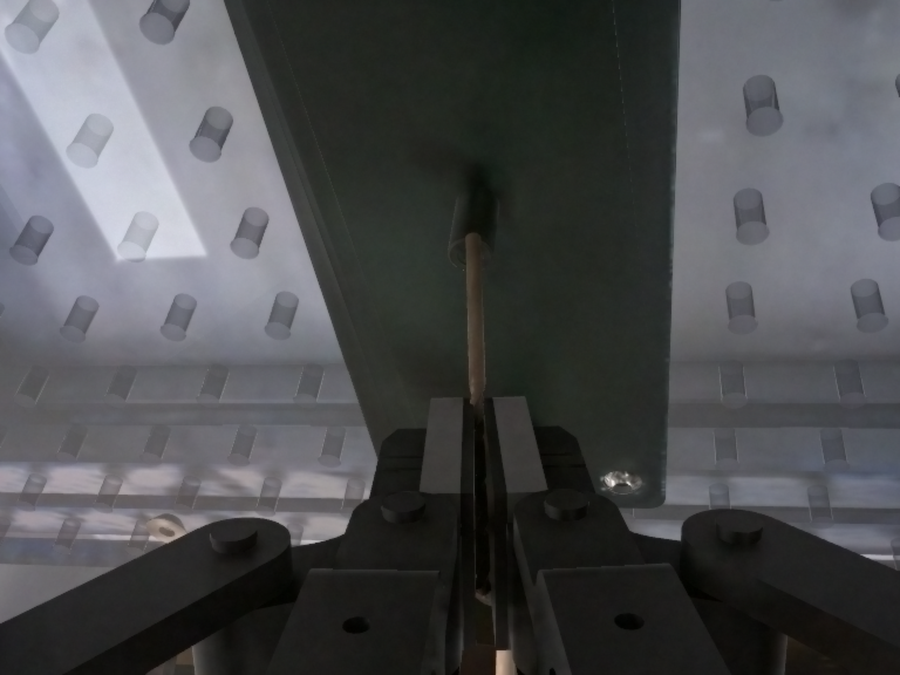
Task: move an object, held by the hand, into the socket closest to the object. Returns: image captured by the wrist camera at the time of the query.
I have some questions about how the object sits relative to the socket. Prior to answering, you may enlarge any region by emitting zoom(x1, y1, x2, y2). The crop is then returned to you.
zoom(320, 110, 560, 350)
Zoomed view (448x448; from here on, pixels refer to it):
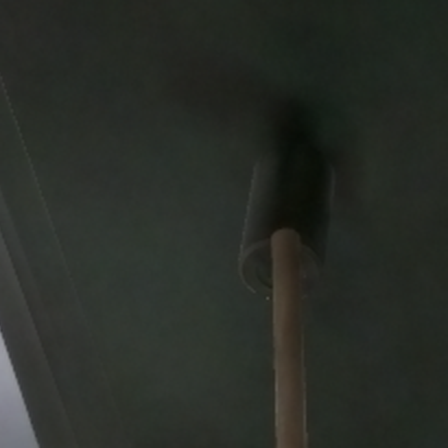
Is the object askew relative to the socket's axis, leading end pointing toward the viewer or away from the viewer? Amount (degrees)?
12° toward
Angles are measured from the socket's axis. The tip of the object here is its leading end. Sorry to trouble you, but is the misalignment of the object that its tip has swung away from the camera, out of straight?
No
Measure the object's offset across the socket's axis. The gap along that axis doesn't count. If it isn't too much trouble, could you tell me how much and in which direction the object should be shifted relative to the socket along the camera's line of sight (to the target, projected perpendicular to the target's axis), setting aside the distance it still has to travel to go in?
6.4 mm away from the camera
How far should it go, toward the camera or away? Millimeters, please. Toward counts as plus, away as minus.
-6.4 mm
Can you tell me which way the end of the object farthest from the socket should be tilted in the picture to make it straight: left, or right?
Left
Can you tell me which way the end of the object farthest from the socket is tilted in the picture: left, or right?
Right
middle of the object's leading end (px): x=285, y=235
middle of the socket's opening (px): x=280, y=273
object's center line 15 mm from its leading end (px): x=289, y=379
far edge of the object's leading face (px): x=284, y=243
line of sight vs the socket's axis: 44°
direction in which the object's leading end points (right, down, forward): [-0.01, -0.87, 0.48]
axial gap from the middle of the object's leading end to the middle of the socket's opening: 1.7 mm
